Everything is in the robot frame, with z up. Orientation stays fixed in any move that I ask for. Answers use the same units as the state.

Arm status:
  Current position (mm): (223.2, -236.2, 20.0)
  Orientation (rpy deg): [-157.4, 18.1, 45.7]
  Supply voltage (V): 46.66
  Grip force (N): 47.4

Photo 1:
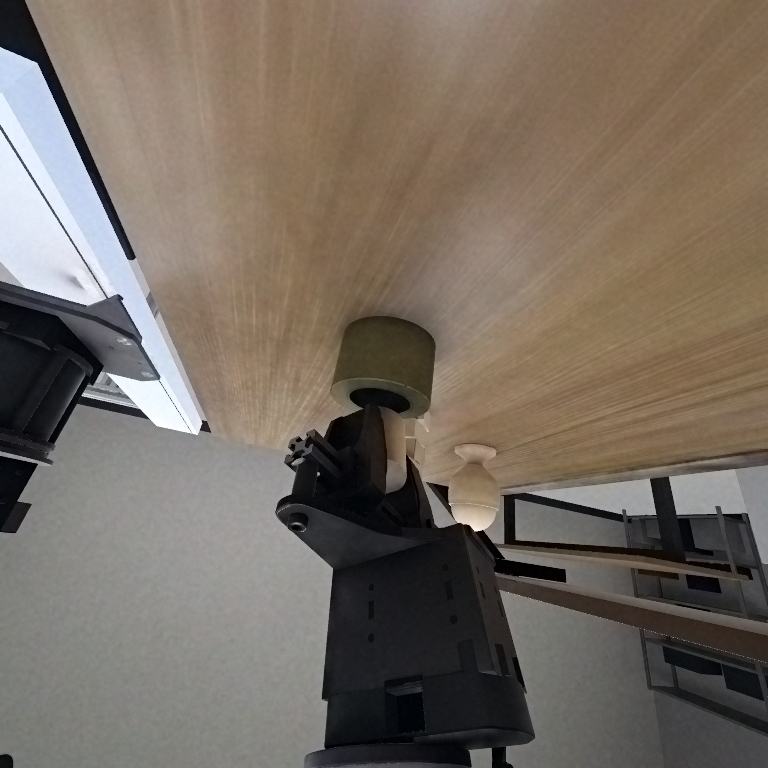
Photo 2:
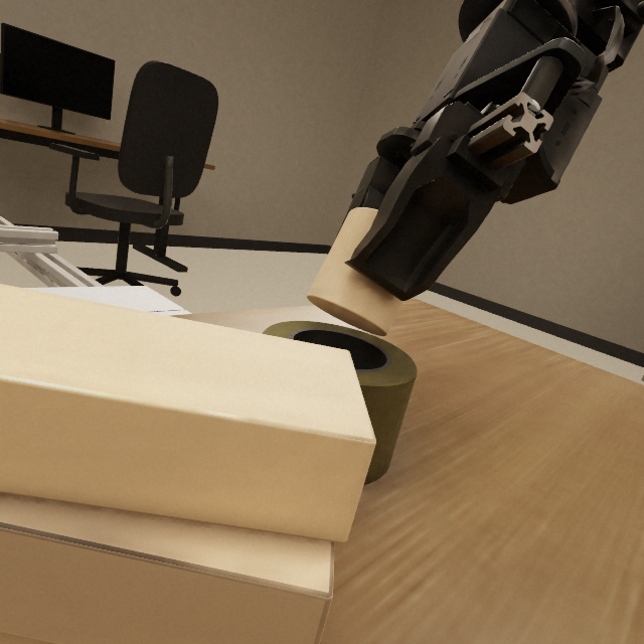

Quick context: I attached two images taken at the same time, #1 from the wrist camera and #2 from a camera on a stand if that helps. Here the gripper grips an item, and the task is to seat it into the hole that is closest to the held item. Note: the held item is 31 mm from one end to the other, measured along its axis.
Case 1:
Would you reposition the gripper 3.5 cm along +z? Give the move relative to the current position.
(0.0, 0.0, 35.0)

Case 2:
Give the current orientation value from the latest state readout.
[-157.4, 18.1, 45.7]

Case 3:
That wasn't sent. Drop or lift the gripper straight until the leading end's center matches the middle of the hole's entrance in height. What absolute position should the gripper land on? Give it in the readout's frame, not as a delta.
(223.2, -236.2, 8.0)
